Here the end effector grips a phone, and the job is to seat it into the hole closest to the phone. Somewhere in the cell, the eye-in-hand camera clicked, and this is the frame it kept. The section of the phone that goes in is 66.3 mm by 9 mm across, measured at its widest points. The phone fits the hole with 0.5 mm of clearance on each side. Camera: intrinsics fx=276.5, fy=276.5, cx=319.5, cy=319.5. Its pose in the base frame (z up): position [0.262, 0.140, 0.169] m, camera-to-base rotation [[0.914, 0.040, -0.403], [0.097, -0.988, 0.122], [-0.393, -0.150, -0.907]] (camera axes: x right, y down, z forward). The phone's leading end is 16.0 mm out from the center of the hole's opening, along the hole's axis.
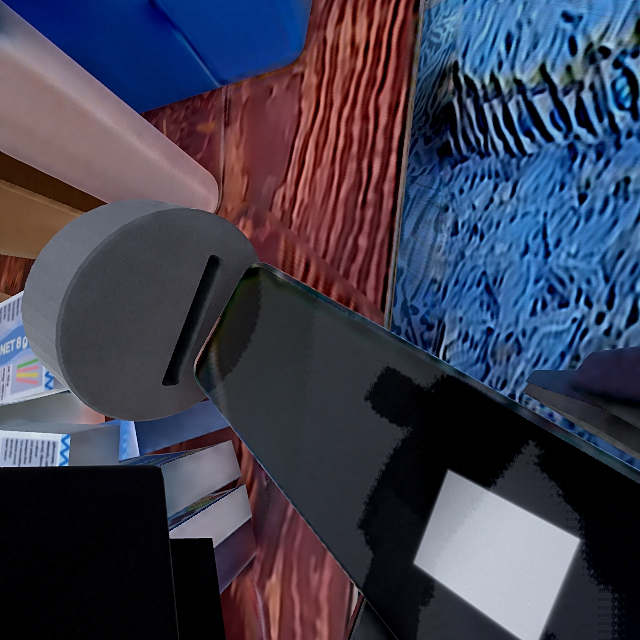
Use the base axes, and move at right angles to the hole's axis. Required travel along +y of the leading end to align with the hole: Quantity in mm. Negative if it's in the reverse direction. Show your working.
Move down in the image ≈ 8.0 mm, along [-0.28, -0.94, 0.18]
Move farther from the camera ≈ 0.2 mm, along [-0.05, -0.17, -0.98]
y: 8.0 × -0.94 + 0.2 × -0.17 = -7.6 mm
Final answer: -7.6
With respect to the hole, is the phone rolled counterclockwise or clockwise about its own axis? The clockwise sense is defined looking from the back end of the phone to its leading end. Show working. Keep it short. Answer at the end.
Across its leading end, its midline runs from (198, 364) to (252, 266)
Matched to the hole, that would run from (196, 364) to (254, 266)
So it's rolled about 3° counterclockwise
Final answer: counterclockwise
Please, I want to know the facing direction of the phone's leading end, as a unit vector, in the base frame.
[-0.87, 0.49, -0.01]
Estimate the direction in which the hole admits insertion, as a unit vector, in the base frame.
[-0.96, 0.28, 0.00]
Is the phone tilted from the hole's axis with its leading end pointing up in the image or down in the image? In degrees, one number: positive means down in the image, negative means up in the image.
-13
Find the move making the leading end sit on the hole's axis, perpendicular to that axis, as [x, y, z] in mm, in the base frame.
[-2.2, -7.6, 1.2]
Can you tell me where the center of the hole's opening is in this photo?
(194, 321)
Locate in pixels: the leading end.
(224, 316)
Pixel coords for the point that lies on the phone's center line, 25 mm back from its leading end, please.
(259, 346)
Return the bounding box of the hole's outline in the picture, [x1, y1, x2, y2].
[160, 253, 225, 386]
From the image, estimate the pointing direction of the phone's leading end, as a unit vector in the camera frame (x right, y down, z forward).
[-0.74, -0.52, 0.42]
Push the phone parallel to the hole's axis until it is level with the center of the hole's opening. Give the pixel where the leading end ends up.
(201, 306)
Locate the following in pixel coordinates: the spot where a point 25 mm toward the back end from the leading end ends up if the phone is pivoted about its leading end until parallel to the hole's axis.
(265, 334)
